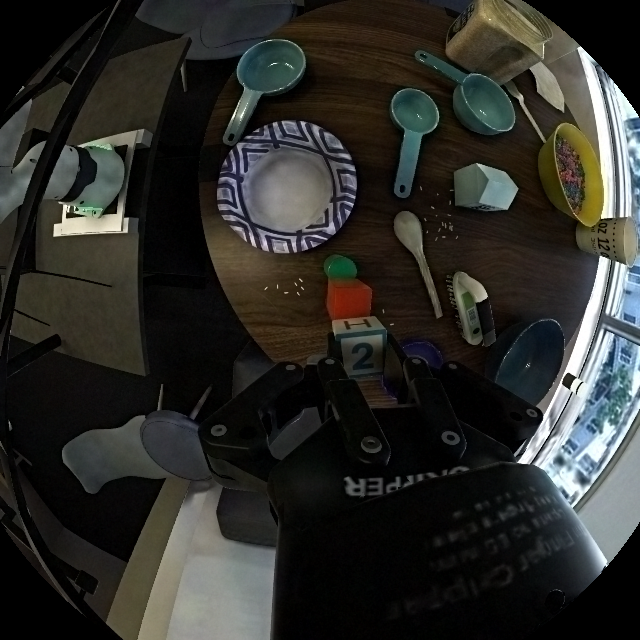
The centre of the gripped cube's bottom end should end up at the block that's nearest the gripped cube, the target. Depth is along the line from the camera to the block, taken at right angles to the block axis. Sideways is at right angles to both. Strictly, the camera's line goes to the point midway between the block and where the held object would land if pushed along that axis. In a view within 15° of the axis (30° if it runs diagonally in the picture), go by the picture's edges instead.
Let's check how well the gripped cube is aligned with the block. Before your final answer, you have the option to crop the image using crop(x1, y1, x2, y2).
crop(290, 280, 410, 400)
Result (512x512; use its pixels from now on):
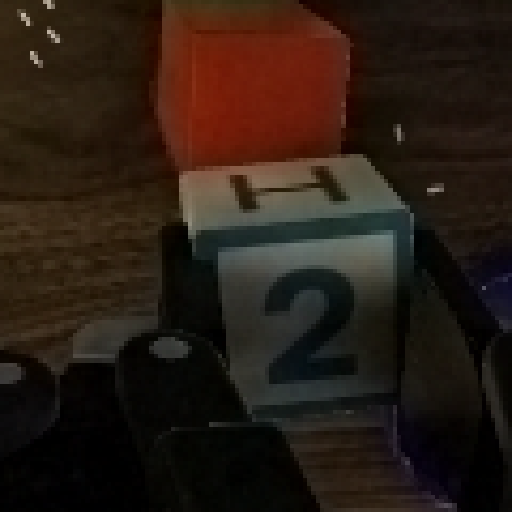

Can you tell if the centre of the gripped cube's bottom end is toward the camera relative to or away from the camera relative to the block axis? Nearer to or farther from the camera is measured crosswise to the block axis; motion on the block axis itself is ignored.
Away

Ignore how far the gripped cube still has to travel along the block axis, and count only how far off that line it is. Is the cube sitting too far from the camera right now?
Yes

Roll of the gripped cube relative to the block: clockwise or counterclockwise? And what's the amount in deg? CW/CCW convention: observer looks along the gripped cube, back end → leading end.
Counterclockwise, 8°

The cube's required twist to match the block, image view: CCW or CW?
CW

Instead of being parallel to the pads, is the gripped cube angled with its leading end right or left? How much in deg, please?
0°

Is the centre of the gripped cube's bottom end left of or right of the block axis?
Left

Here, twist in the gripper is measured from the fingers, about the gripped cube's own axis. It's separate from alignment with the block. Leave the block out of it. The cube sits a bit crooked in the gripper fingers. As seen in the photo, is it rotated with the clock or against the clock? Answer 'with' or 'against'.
against

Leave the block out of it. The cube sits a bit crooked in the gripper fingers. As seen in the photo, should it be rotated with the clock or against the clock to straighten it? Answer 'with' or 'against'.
with
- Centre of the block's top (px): (267, 113)
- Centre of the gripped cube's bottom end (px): (278, 249)
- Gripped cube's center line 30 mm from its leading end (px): (308, 322)
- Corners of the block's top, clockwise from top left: (191, 29), (353, 37), (338, 193), (182, 189)
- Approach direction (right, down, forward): [-0.05, -0.29, 0.96]

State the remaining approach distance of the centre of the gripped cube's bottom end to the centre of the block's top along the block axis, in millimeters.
Can't tell exactly from this far: roughly 11 to 32 mm. A closer look would help.
